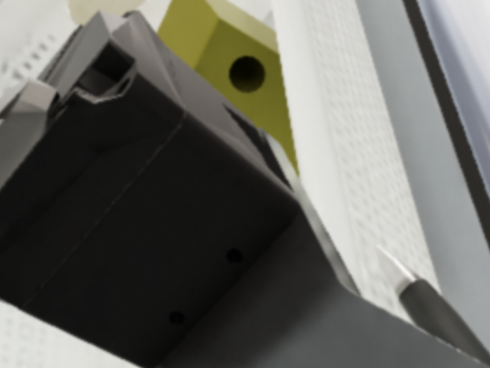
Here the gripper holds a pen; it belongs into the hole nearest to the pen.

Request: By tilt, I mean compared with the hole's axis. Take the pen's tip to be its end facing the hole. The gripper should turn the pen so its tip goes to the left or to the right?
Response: So the tip goes to the right.

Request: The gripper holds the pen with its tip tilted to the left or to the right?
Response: The tip is tilted to the left.

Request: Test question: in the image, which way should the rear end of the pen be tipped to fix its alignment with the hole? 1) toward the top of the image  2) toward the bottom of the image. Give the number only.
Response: 1

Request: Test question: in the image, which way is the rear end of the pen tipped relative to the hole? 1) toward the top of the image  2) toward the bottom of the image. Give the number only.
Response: 2

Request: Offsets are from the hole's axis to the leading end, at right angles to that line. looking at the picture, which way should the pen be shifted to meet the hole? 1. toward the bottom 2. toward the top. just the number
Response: 2
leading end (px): (376, 247)
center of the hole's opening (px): (247, 74)
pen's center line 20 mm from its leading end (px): (422, 303)
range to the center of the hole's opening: 24.3 cm
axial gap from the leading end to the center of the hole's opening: 94 mm
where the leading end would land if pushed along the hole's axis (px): (252, 81)
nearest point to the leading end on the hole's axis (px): (371, 241)
